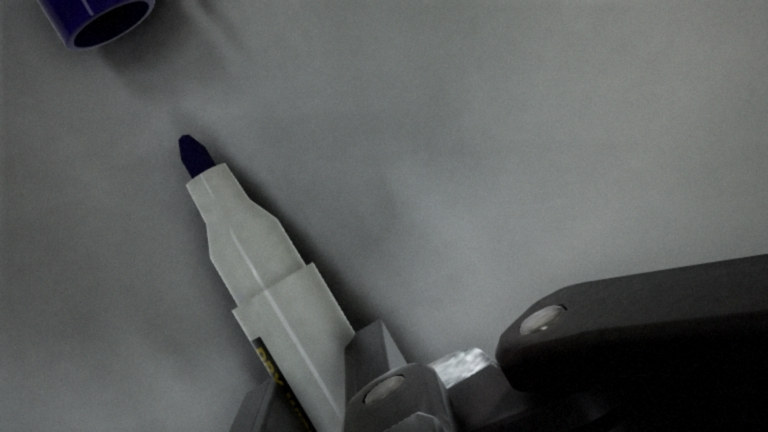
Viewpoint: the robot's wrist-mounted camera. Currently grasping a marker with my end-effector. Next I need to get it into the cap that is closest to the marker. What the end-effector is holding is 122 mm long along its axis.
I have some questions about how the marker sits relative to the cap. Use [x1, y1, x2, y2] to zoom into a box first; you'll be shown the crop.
[0, 0, 320, 320]
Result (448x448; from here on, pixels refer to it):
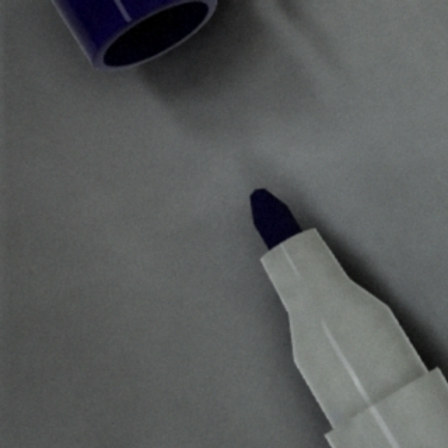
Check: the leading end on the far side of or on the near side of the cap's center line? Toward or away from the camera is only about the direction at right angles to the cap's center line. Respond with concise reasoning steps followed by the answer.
Leading end at (255, 189), cap at (156, 34)
Gap along the axis ≈ 20.2 mm
Pushed straight in, it lands at (160, 38)
Its miss has a component of 5.6 px to the far side
Scale that way ≈ 2.74 px/mm
Offset = 5.6 / 2.74 = 2.0 mm
Final answer: far side
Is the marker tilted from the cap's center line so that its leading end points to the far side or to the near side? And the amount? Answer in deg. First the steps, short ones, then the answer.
If it were straight, the marker would be seen about 81° from end-on
It's seen about 78° from end-on
Its back end leans 81 - 78 = 3° to the near side, so its leading end points to the far side
Final answer: far side, 3°
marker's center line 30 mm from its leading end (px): (388, 411)
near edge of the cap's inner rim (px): (146, 18)
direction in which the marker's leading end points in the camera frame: [-0.52, -0.86, 0.01]
